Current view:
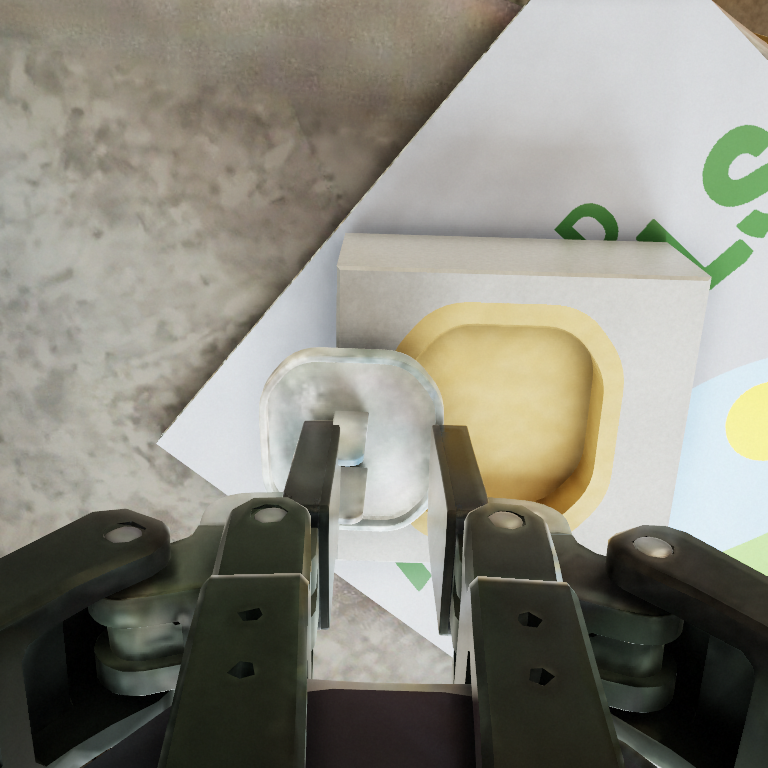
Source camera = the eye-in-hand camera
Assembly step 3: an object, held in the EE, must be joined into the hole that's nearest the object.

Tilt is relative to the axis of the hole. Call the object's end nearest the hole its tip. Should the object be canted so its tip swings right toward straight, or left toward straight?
Left
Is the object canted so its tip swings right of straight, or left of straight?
Right
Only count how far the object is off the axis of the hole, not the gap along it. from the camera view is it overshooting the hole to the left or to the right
to the left
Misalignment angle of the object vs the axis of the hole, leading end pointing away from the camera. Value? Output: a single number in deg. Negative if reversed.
-8
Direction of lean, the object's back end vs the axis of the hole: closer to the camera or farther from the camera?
Farther
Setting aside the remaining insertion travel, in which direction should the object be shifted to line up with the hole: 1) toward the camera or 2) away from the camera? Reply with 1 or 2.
2
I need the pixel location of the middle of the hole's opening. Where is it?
[500, 430]
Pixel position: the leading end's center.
[351, 438]
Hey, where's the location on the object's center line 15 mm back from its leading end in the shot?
[346, 486]
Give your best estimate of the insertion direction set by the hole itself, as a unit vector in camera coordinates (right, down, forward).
[0.02, -0.37, 0.93]
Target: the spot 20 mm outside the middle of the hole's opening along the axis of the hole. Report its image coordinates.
[513, 477]
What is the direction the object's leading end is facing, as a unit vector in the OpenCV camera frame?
[0.03, -0.50, 0.87]
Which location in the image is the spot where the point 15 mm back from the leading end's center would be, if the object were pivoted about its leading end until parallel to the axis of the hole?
[347, 475]
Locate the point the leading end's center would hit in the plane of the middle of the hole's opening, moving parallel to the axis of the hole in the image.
[354, 415]
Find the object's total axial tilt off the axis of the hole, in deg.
8°
